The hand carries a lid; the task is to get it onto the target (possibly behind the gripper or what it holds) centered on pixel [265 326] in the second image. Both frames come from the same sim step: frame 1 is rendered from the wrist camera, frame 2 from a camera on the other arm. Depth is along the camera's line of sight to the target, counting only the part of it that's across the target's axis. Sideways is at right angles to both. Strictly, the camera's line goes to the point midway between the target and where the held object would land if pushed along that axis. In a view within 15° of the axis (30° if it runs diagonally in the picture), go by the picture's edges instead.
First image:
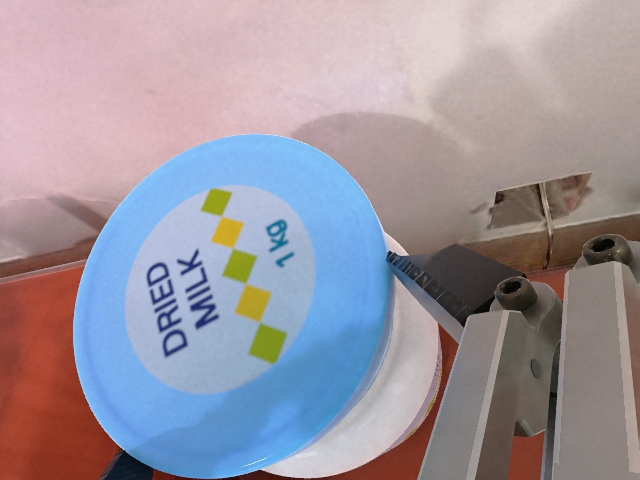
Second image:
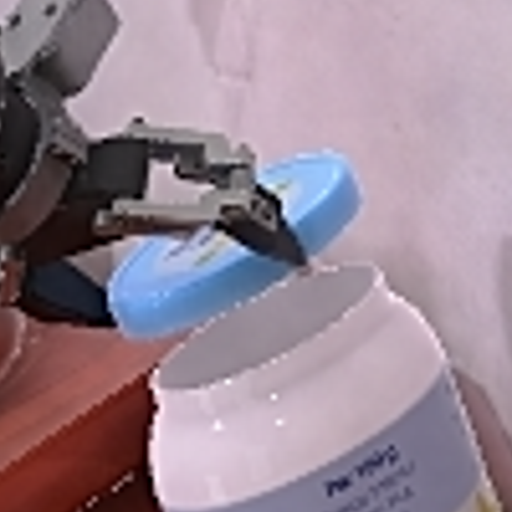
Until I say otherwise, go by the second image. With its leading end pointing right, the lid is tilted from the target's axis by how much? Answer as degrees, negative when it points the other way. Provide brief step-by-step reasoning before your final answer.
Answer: Leading end at (240, 259)
10 mm back along its center line: (231, 238)
If it were straight, that would be at (232, 237)
The difference has a component of 1.4 px left
At about 2.36 px/mm, that's 1.4 / 2.36 = 0.6 mm
Its back end leans asin(0.6 / 10) = 3° that way, so its leading end points right
Answer: 3
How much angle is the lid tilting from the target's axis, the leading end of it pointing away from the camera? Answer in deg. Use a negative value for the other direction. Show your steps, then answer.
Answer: If it were straight, the lid would be seen about 77° from end-on
It's seen about 74° from end-on
Its back end leans 77 - 74 = 3° toward the camera, so its leading end points away from the camera
Answer: 3
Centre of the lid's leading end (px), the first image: (236, 289)
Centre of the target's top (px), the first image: (272, 309)
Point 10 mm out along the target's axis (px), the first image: (262, 303)
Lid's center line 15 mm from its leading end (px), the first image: (215, 280)
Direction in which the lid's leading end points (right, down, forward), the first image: [0.28, 0.34, 0.90]
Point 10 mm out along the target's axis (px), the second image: (257, 305)
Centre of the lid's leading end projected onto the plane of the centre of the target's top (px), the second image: (263, 326)
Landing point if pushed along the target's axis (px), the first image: (271, 310)
